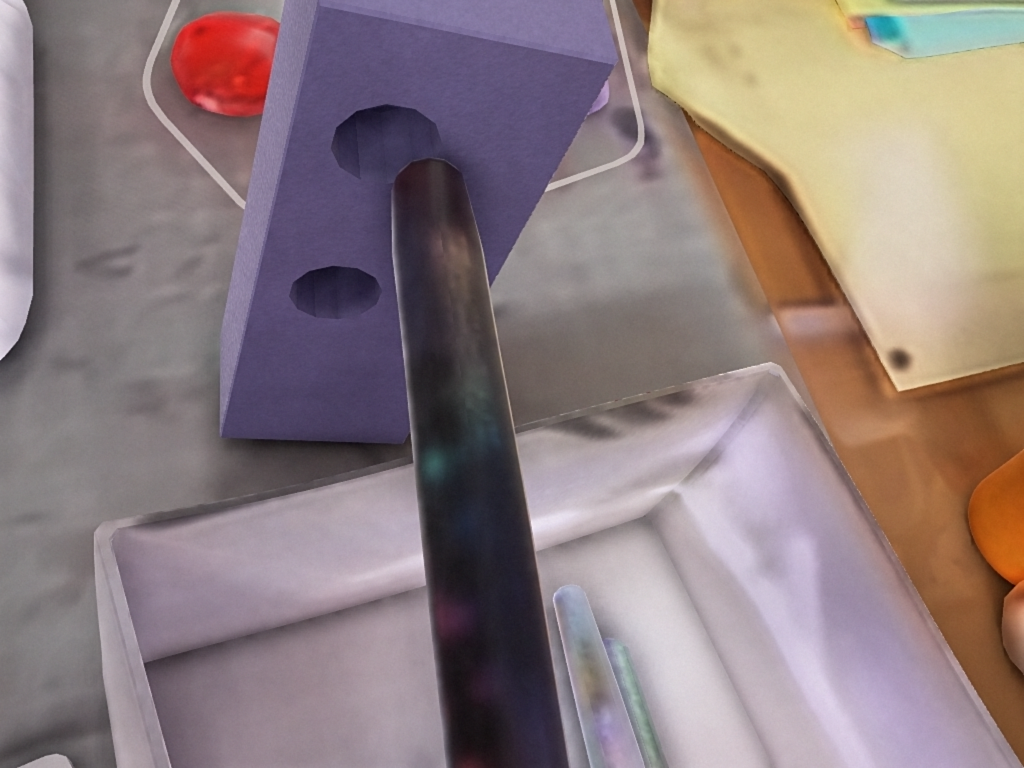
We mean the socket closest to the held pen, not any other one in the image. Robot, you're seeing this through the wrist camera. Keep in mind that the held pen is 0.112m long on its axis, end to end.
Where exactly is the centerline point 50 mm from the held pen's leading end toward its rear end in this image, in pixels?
(475, 526)
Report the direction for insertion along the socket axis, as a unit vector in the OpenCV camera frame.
[-0.14, -0.86, 0.49]
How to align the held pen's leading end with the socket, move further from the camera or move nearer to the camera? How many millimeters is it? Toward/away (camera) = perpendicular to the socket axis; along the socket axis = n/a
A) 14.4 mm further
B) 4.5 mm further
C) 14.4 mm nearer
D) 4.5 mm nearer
D
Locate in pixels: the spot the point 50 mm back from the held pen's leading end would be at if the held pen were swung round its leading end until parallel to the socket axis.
(472, 528)
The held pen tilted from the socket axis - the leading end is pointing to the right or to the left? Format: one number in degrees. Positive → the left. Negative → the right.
0
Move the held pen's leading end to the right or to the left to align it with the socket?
Left
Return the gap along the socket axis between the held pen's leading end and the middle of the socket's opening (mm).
1.2 mm
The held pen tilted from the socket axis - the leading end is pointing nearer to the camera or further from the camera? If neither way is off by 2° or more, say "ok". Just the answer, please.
ok
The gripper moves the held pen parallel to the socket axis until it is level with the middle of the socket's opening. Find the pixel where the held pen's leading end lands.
(426, 166)
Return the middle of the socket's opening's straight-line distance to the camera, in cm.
12.8 cm
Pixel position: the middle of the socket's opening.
(386, 145)
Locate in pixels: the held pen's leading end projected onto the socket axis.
(387, 152)
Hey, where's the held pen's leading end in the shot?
(427, 173)
